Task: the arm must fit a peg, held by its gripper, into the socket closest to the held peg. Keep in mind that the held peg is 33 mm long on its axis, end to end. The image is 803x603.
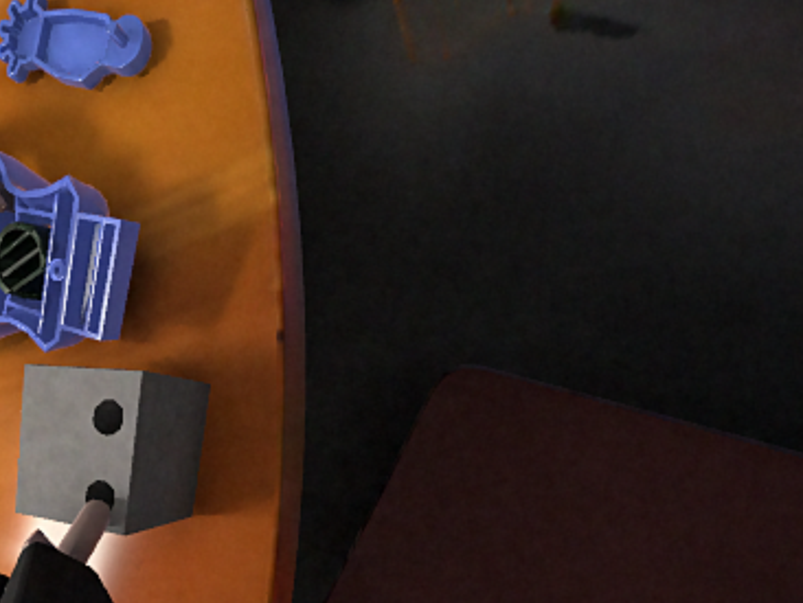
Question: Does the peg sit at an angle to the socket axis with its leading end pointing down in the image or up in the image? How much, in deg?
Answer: up, 22 deg

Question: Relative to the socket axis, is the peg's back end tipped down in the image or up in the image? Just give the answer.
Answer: down

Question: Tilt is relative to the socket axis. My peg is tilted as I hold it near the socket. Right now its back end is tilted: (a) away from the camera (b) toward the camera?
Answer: b

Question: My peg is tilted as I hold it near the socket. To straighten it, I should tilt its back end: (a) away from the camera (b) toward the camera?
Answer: a

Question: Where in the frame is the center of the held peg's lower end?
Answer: x=97, y=512

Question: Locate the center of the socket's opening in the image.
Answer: x=100, y=497

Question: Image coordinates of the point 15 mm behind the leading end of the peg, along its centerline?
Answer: x=76, y=547

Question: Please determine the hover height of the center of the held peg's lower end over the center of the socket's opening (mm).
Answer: 3.1 mm

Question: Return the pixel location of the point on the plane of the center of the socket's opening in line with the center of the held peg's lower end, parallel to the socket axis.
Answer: x=104, y=511

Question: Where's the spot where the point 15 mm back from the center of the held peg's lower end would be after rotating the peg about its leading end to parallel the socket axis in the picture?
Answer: x=58, y=520
